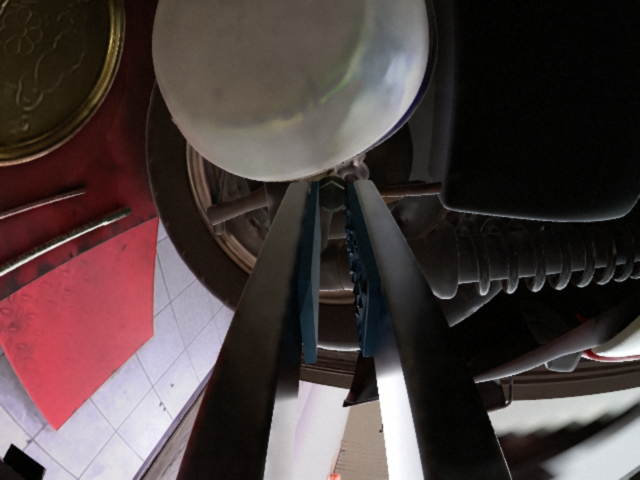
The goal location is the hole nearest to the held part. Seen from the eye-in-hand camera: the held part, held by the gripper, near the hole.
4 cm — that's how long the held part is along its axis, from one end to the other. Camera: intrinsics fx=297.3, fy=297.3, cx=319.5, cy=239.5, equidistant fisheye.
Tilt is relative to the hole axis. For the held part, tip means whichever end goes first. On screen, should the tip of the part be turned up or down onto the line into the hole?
up
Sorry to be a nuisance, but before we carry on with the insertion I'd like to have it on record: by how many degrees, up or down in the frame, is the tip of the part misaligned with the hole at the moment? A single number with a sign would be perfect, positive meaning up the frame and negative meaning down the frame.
-2°
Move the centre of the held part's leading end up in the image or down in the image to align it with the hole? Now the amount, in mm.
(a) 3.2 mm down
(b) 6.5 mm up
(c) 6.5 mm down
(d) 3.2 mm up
a
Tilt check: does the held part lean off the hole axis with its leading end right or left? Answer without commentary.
left
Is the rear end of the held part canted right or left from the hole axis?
right
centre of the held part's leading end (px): (334, 180)
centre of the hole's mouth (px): (349, 179)
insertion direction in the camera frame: [0.25, -0.36, 0.90]
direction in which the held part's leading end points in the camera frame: [0.07, -0.33, 0.94]
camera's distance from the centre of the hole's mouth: 15.2 cm
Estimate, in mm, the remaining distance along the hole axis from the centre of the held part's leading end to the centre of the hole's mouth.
Can't tell exactly from nearly end-on: roughly 18 to 34 mm. A look from the side would settle it.
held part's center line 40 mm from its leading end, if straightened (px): (308, 201)
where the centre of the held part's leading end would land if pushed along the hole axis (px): (342, 173)
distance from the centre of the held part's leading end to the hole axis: 4.7 mm
